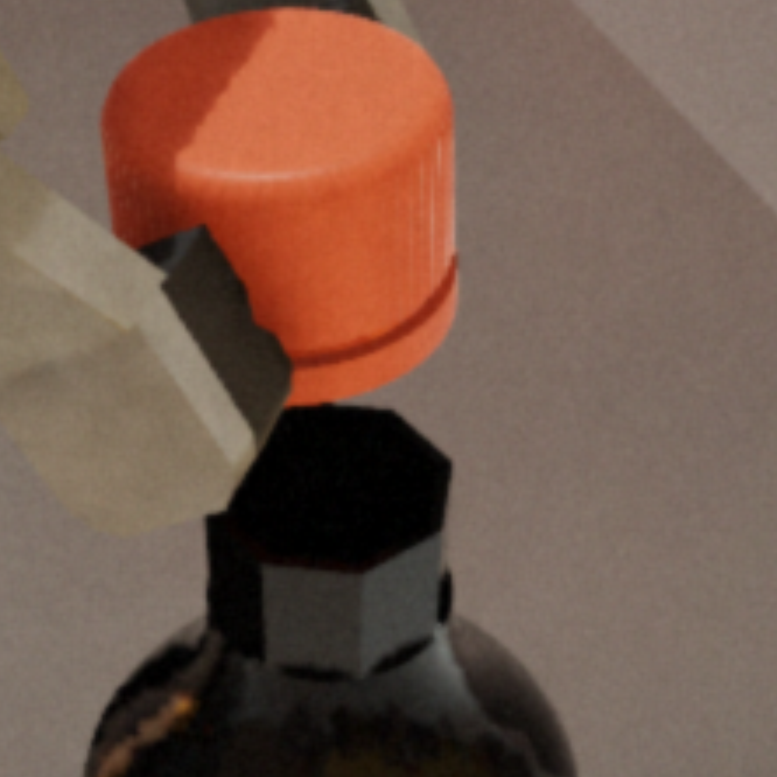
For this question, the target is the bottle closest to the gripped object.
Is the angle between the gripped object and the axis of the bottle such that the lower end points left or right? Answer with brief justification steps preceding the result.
Lower end at (288, 304)
20 mm back along its center line: (275, 103)
If it were straight, that would be at (282, 110)
The difference has a component of 7.1 px left
At about 12.06 px/mm, that's 7.1 / 12.06 = 0.6 mm
Its upper end leans asin(0.6 / 20) = 2° that way, so its lower end points right
Final answer: Right
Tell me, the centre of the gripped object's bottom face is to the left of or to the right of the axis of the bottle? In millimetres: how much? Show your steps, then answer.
Lower end at (288, 304), bottle at (328, 484)
Gap along the axis ≈ 20.8 mm
Pushed straight on, it lands at (293, 474)
Its miss has a component of 35.4 px left
Scale that way ≈ 10.16 px/mm
Offset = 35.4 / 10.16 = 3.5 mm
Final answer: Left, 3.5 mm
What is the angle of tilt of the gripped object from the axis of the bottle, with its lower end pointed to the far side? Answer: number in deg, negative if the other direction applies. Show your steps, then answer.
If it were straight, the gripped object would be seen about 51° from end-on
It's seen about 54° from end-on
Its upper end leans 54 - 51 = 3° to the far side, so its lower end points to the near side
Final answer: -3
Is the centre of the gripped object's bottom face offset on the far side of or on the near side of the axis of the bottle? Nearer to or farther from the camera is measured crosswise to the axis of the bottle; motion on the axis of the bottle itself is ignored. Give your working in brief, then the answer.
Lower end at (288, 304), bottle at (328, 484)
Gap along the axis ≈ 20.8 mm
Pushed straight on, it lands at (293, 474)
Its miss has a component of 11.1 px to the far side
Scale that way ≈ 7.08 px/mm
Offset = 11.1 / 7.08 = 1.6 mm
Final answer: Far side
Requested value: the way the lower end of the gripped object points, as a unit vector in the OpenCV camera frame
[0.04, 0.65, 0.76]
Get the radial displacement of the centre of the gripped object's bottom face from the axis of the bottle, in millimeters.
3.8 mm
